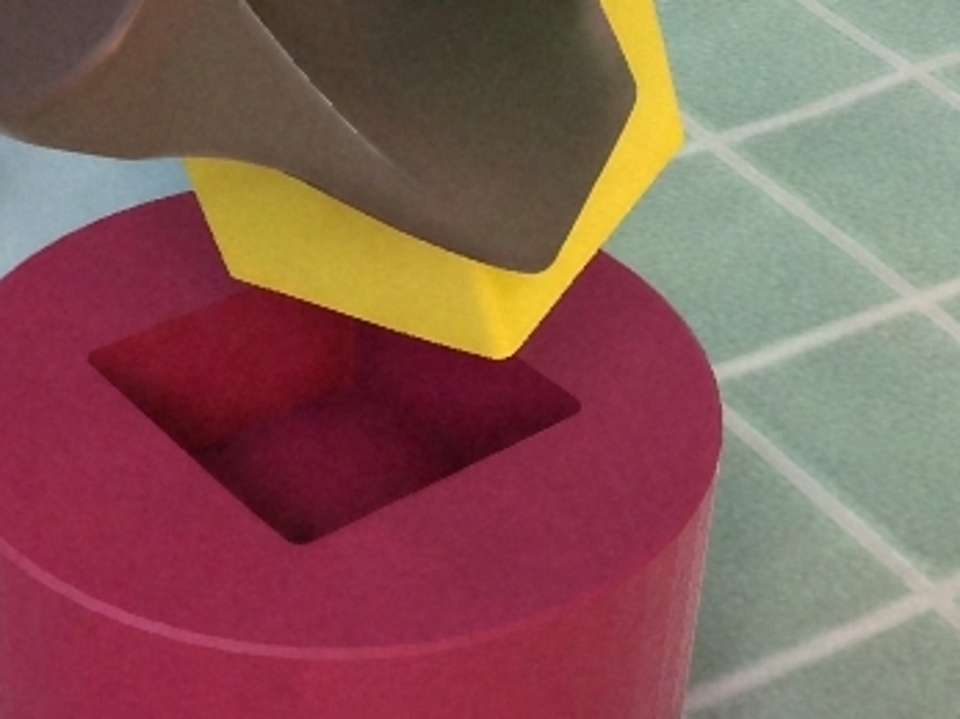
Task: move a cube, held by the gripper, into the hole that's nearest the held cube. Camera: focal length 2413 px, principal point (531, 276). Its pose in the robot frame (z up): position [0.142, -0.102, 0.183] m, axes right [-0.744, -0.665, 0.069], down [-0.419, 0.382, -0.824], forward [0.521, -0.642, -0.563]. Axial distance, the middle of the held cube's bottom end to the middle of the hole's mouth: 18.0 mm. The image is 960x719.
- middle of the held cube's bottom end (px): (456, 205)
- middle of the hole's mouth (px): (333, 382)
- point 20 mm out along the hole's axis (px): (338, 216)
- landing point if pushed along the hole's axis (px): (447, 351)
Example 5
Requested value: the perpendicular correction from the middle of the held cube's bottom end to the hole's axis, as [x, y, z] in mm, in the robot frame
[4.2, 12.3, 0.0]
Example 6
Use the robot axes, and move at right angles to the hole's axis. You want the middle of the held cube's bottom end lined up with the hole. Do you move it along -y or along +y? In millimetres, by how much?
+y, 12 mm
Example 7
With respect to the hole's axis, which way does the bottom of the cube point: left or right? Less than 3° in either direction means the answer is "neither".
right
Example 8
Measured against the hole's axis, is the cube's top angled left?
yes
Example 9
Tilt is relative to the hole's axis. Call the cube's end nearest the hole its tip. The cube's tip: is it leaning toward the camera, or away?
away
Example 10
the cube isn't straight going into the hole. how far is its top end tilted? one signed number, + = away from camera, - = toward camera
-7°
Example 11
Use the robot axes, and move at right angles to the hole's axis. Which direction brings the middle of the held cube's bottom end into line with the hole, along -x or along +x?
+x
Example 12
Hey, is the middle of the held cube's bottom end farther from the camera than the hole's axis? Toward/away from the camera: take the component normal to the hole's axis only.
yes
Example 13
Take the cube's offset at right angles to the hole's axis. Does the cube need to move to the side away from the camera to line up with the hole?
No
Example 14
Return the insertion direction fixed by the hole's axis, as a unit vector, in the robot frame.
[0.00, 0.00, -1.00]
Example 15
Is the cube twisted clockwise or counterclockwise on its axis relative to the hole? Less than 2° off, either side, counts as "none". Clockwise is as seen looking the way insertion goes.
counterclockwise
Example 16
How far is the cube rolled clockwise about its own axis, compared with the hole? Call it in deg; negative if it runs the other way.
-16
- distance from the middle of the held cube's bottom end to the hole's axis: 13 mm
